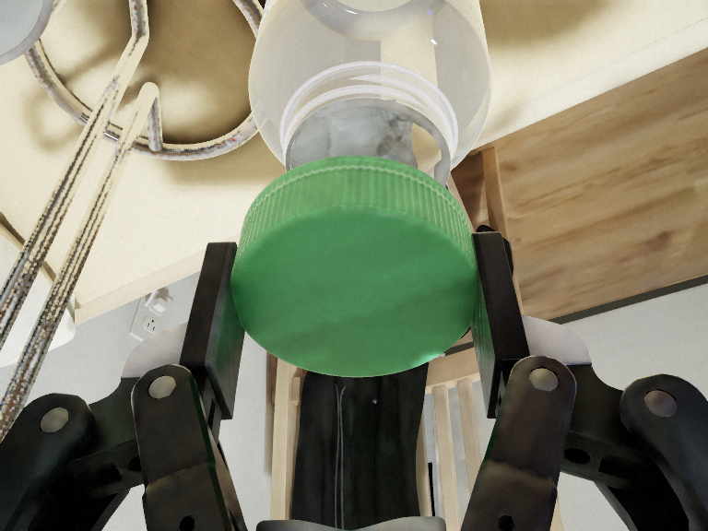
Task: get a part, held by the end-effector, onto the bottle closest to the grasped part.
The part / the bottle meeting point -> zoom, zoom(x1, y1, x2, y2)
zoom(180, 40, 540, 400)
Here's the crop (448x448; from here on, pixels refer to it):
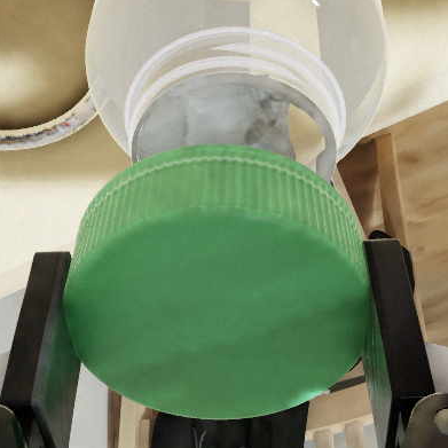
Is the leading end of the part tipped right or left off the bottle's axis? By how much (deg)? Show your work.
Leading end at (218, 262)
10 mm back along its center line: (218, 297)
If it were straight, that would be at (217, 301)
The difference has a component of 0.8 px right
At about 5.06 px/mm, that's 0.8 / 5.06 = 0.2 mm
Its back end leans asin(0.2 / 10) = 1° that way, so its leading end points left
=> left, 1°
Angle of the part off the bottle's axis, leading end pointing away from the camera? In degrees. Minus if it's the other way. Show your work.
If it were straight, the part would be seen about 49° from end-on
It's seen about 43° from end-on
Its back end leans 49 - 43 = 6° toward the camera, so its leading end points away from the camera
=> +6
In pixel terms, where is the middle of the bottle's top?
(233, 159)
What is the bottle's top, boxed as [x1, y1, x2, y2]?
[129, 72, 337, 230]
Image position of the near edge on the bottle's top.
(237, 70)
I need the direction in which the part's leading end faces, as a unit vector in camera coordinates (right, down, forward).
[0.02, -0.69, 0.72]
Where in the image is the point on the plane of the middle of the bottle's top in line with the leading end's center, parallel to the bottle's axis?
(223, 157)
